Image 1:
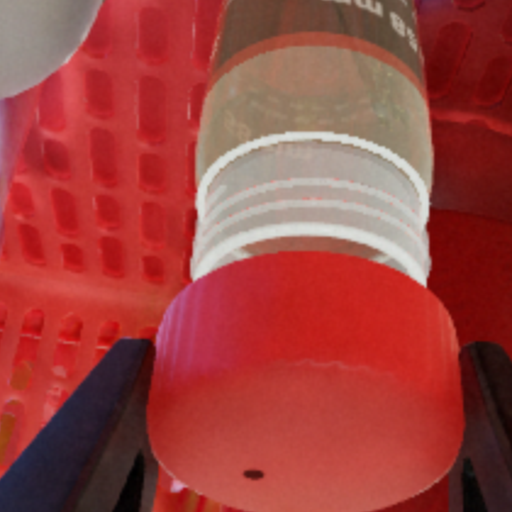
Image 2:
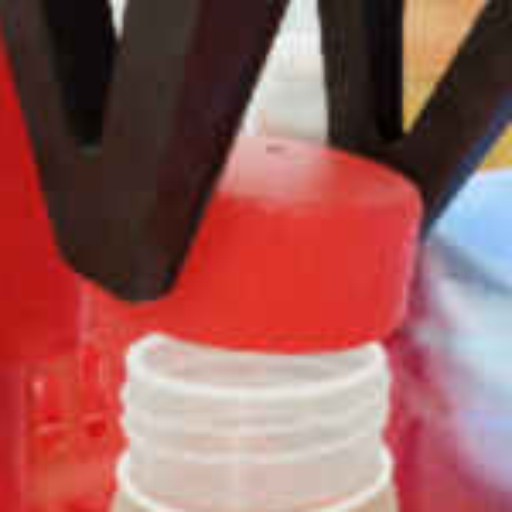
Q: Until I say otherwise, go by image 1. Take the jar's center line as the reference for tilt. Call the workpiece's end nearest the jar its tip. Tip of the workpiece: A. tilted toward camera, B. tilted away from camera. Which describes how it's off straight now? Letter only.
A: B
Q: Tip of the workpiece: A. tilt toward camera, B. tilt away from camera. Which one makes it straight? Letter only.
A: A
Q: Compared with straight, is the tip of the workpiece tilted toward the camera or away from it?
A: The tip is tilted 11° away from the camera.
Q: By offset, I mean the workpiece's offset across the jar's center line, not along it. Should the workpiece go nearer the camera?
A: Yes
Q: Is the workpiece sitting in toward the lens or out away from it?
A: out
